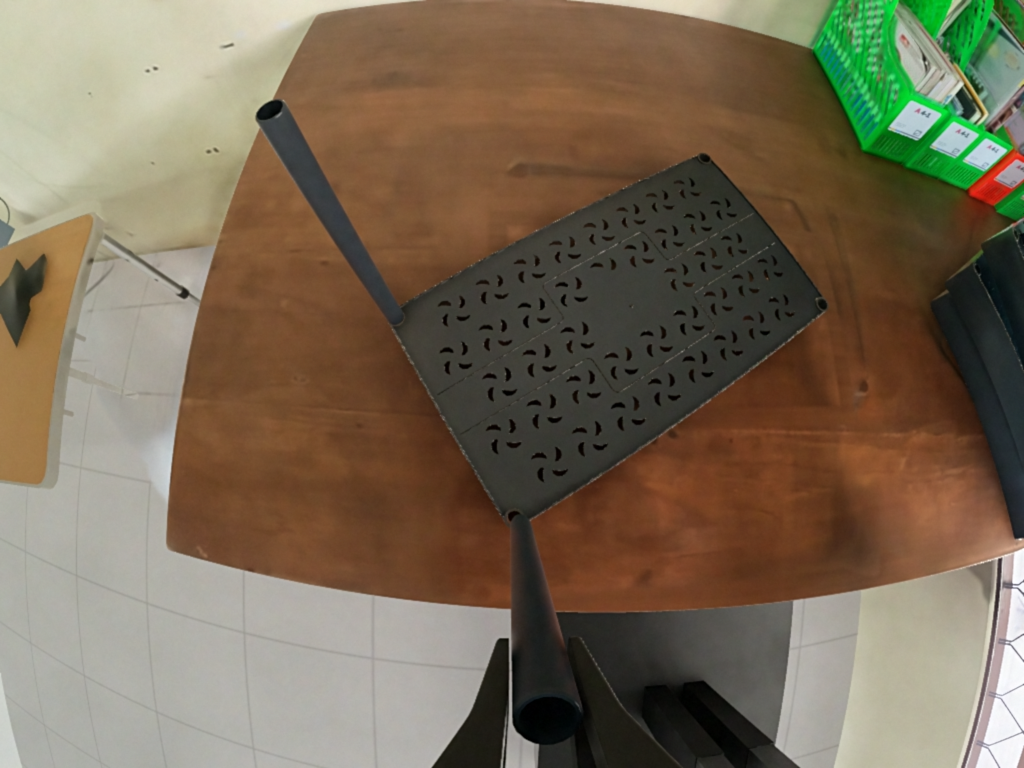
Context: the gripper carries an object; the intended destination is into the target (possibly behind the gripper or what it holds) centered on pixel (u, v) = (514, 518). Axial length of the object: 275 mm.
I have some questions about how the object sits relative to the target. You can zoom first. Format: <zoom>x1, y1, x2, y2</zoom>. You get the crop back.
<zoom>460, 460, 560, 560</zoom>
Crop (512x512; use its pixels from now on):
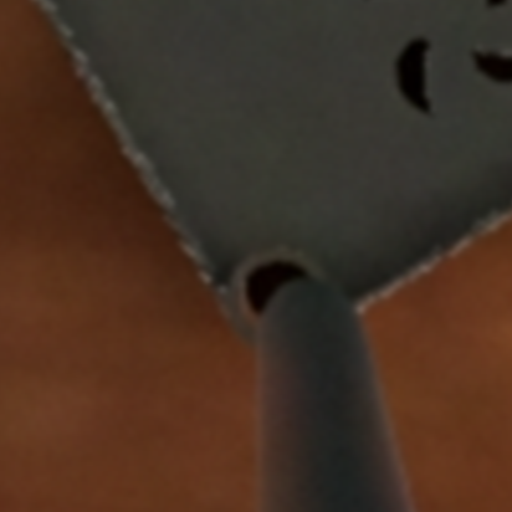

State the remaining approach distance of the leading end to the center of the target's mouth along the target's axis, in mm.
Can't tell exactly from nearly end-on: probably 8 to 48 mm. A look from the side would settle it.
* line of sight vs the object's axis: 10°
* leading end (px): (307, 317)
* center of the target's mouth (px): (278, 300)

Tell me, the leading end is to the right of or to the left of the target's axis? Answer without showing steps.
right

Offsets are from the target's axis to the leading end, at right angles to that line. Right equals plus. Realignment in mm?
-4.5 mm
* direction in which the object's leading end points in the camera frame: [-0.01, 0.12, 0.99]
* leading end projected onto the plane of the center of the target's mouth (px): (307, 313)
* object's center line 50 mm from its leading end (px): (316, 380)

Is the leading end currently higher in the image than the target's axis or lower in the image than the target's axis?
lower

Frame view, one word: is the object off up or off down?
down

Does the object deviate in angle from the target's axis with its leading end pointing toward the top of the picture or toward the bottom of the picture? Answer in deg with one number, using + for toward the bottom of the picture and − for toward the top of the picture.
-7

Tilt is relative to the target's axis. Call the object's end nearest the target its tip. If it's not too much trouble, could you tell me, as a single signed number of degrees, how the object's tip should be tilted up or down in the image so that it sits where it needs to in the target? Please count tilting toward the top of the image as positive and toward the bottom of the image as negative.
-7°
